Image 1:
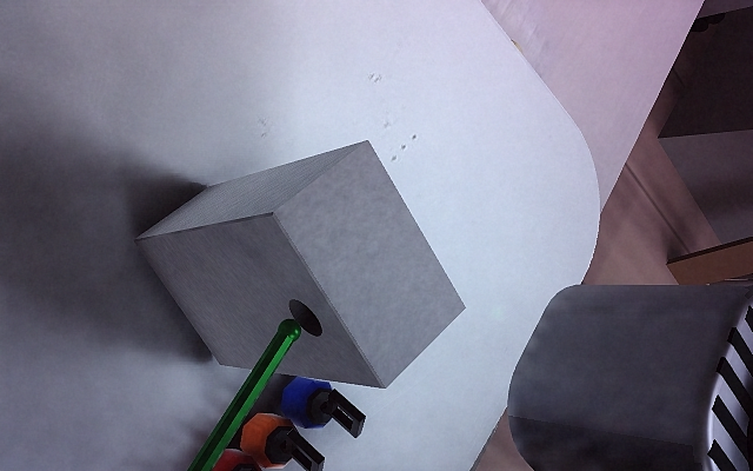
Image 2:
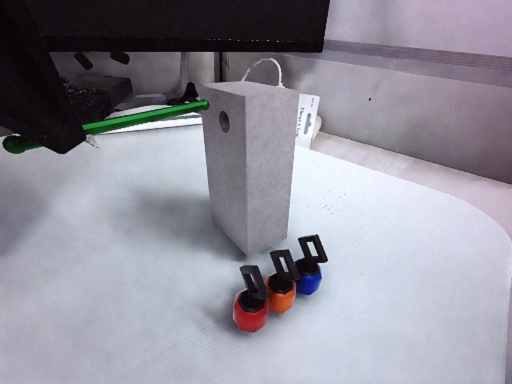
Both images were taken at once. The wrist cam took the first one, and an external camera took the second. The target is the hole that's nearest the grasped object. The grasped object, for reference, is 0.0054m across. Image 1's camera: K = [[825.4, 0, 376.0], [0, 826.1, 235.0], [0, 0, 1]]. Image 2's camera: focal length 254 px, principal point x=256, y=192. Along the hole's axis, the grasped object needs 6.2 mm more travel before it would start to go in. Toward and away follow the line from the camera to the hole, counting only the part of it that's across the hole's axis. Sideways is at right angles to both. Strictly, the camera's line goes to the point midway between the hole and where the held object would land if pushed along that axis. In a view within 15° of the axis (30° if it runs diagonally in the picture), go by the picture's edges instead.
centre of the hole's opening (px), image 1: x=305, y=318
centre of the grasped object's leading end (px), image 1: x=295, y=320
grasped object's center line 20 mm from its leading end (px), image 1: x=246, y=397
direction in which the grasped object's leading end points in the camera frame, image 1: [0.49, -0.78, 0.39]
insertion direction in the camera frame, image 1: [0.66, -0.56, 0.50]
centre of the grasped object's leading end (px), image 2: x=208, y=104
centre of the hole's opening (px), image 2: x=224, y=121
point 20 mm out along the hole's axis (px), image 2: x=186, y=127
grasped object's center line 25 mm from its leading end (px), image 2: x=164, y=113
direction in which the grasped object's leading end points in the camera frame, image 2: [0.62, -0.39, 0.68]
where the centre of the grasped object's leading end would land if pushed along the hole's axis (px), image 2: x=219, y=102
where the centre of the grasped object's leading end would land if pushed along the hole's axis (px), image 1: x=314, y=304
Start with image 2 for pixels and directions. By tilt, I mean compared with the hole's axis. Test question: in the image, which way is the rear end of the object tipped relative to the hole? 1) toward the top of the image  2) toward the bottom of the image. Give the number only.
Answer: 2
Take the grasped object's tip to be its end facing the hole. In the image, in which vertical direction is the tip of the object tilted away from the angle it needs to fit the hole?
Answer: Up
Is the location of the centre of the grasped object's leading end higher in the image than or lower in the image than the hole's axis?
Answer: higher
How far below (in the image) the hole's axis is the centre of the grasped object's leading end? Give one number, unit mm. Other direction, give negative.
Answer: -9.5
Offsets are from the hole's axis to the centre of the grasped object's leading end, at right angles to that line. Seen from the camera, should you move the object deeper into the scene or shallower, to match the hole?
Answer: Shallower
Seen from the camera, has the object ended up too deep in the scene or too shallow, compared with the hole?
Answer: Too deep
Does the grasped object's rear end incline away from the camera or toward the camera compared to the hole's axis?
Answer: toward
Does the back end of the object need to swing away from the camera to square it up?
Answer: Yes
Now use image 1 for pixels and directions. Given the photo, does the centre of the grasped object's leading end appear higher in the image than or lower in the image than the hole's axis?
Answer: higher
